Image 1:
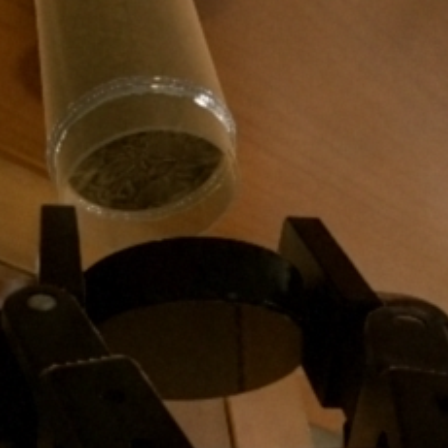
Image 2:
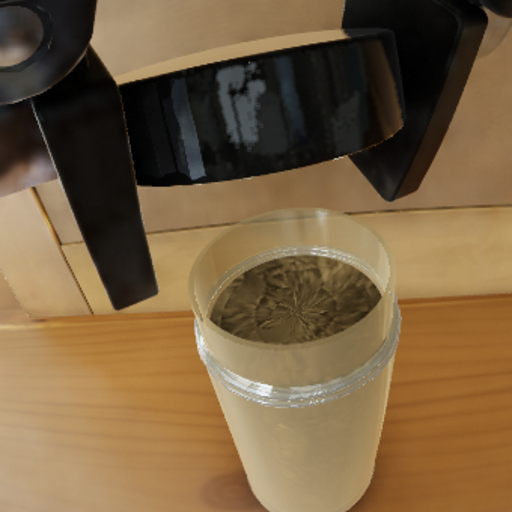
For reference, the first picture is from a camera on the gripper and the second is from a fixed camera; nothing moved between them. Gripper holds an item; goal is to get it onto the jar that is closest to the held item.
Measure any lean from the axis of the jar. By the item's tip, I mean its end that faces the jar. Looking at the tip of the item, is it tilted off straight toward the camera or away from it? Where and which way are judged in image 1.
Toward

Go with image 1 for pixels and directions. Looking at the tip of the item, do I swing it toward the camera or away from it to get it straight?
Away

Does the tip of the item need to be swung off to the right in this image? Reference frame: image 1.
No.

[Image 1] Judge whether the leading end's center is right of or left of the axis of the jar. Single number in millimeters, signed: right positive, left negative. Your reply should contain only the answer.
2.9

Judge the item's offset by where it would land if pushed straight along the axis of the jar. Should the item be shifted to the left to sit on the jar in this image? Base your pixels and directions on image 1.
Yes
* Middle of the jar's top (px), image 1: (150, 194)
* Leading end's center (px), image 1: (185, 298)
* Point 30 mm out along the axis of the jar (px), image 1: (171, 304)
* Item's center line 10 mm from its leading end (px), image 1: (189, 345)
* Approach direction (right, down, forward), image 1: [-0.09, -0.72, 0.69]
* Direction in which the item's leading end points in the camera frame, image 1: [0.00, -0.81, 0.59]
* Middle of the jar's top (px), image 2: (290, 266)
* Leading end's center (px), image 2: (251, 129)
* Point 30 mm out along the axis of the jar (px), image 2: (263, 117)
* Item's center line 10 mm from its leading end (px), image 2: (236, 64)
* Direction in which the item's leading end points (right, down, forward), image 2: [0.27, 0.81, 0.52]
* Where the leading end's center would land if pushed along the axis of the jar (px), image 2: (280, 275)
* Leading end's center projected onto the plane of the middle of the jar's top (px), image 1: (163, 191)
